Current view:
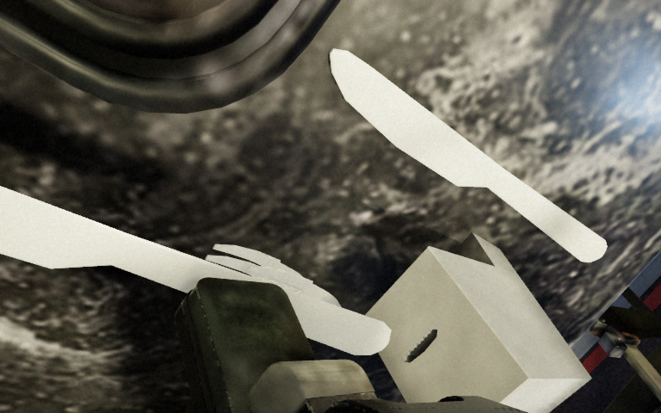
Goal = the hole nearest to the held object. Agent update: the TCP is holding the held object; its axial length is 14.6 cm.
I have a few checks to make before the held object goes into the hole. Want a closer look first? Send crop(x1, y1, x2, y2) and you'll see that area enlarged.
crop(220, 133, 500, 413)
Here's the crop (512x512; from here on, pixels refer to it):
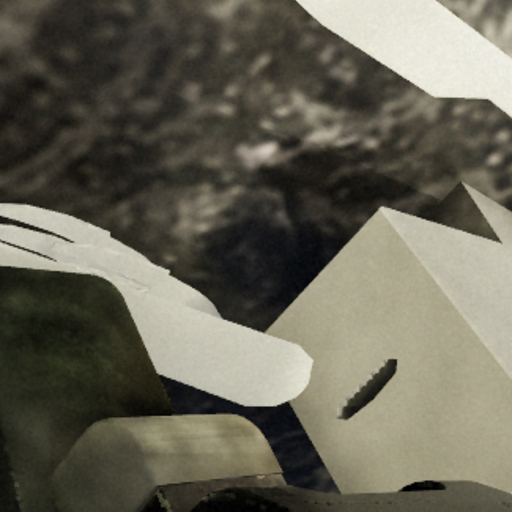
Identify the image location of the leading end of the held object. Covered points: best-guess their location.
(302, 386)
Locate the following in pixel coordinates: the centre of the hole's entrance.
(367, 390)
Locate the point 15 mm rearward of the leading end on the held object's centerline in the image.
(211, 356)
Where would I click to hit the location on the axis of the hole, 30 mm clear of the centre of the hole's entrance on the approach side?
(239, 382)
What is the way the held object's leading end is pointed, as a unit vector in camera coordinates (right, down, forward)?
[0.85, 0.37, 0.38]
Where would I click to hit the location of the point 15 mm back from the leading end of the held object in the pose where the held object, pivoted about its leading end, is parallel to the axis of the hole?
(229, 381)
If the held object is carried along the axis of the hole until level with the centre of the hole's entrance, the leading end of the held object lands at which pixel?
(387, 392)
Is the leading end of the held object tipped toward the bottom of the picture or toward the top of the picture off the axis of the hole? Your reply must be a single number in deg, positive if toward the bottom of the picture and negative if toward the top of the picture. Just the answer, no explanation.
+12
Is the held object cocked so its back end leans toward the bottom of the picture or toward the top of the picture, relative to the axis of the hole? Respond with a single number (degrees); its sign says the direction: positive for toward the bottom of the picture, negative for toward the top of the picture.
-12
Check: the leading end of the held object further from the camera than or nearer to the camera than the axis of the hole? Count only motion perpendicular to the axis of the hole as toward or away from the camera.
nearer
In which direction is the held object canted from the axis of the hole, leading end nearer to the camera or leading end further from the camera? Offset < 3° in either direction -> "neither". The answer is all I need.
nearer
